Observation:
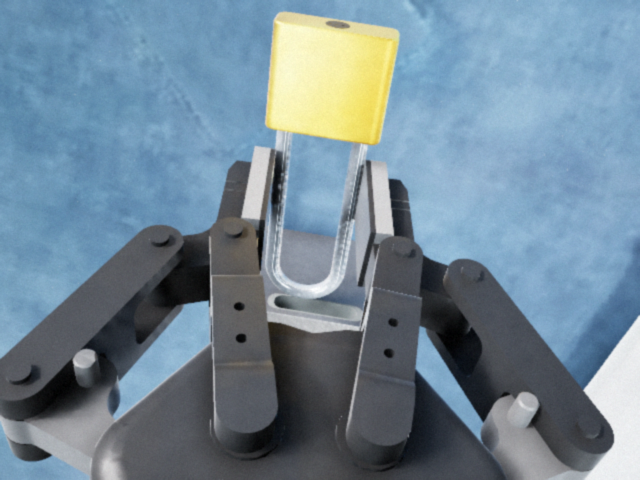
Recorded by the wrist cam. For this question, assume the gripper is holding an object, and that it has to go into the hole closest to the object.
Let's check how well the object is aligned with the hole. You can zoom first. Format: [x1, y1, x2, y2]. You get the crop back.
[80, 0, 440, 360]
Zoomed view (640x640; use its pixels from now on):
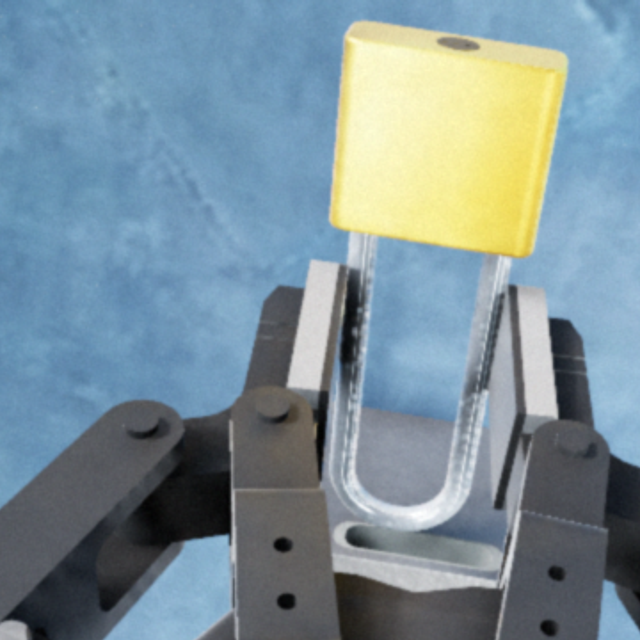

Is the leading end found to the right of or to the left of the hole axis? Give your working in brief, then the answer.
Leading end at (393, 527), hole at (418, 545)
Gap along the axis ≈ 2.1 mm
Pushed straight in, it lands at (391, 535)
Its miss has a component of 28.1 px left
Scale that way ≈ 4.82 px/mm
Offset = 28.1 / 4.82 = 5.8 mm
=> Left

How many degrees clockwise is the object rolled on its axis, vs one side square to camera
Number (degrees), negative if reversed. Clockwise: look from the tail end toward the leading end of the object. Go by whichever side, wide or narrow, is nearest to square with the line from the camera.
3

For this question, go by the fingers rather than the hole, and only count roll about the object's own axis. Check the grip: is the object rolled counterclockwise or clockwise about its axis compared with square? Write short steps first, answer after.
Across its leading end, its midline runs from (363, 522) to (422, 532)
Square in the fingers, that would run from (363, 524) to (422, 530)
So it's rolled about 6° clockwise
=> Clockwise

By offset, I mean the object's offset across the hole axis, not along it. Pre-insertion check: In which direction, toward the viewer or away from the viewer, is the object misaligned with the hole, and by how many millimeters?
Away from the viewer, 1.8 mm

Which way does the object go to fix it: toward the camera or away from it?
Toward the camera, 1.8 mm.

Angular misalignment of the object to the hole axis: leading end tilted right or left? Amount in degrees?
Right, 1°

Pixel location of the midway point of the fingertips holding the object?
(419, 336)

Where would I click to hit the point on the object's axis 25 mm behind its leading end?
(406, 427)

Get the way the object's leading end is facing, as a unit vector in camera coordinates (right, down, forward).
[-0.12, 0.83, 0.55]

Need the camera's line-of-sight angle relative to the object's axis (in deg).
51°
